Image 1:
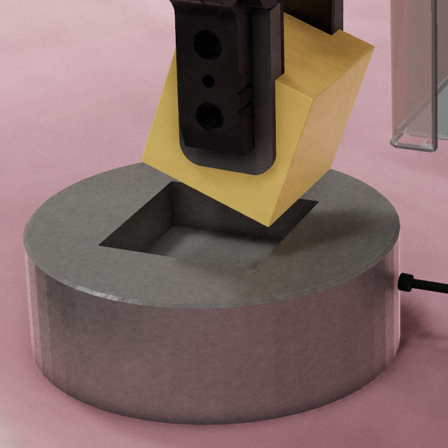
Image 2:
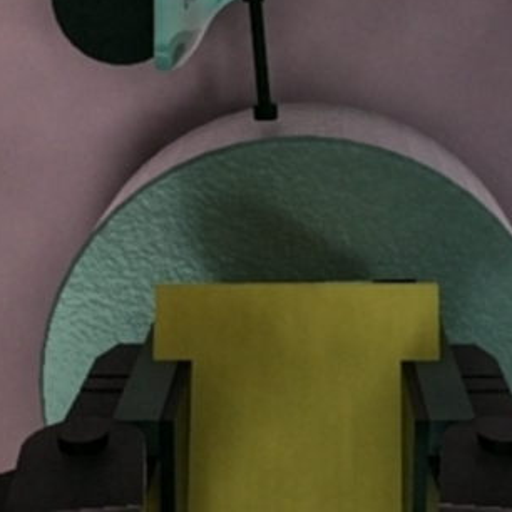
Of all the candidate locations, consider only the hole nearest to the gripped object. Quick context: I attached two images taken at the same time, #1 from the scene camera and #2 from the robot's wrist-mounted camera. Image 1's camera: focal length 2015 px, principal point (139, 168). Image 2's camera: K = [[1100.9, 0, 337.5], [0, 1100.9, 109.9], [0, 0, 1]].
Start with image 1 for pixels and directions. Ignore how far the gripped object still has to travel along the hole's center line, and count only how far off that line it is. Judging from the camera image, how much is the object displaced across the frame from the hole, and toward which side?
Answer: 6.5 mm toward the right

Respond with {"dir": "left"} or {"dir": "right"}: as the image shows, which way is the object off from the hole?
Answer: {"dir": "right"}

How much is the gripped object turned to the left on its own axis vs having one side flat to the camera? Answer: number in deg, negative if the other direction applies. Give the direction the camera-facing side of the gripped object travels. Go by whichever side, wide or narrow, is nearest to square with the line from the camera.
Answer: 17

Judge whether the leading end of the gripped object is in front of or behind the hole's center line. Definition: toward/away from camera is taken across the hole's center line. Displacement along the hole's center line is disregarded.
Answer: In front

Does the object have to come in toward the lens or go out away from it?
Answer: out

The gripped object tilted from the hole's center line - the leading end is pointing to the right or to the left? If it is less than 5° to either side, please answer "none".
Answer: Left

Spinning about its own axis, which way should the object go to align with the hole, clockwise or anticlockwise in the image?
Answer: It should go anticlockwise.

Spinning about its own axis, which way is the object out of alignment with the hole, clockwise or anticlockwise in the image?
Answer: It's out clockwise.

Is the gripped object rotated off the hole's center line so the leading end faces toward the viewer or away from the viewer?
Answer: Away

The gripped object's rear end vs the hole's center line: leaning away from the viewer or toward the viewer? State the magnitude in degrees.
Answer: Toward, 10°
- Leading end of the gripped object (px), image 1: (237, 165)
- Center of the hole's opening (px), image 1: (210, 223)
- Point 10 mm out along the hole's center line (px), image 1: (209, 182)
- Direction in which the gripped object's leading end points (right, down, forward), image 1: [-0.25, 0.82, 0.52]
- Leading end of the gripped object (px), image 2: (297, 393)
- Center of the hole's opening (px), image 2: (302, 393)
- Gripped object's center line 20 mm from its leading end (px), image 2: (297, 409)
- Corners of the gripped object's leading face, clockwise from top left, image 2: (184, 283), (411, 283), (414, 506), (179, 509)
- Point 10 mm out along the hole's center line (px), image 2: (300, 421)
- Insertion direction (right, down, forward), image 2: [-0.01, -0.19, 0.98]
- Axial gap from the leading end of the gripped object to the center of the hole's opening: 15.2 mm
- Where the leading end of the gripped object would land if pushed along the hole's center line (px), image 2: (300, 352)
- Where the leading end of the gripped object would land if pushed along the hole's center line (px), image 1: (239, 227)

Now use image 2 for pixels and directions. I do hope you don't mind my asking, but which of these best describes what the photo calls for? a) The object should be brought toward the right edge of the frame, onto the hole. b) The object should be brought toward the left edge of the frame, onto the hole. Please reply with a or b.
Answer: a

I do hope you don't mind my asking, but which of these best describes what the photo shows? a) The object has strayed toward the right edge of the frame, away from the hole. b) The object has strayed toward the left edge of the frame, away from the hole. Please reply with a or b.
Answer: b

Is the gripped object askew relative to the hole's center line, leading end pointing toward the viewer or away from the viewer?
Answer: Away

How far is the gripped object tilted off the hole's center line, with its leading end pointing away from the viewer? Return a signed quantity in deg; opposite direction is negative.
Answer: 20
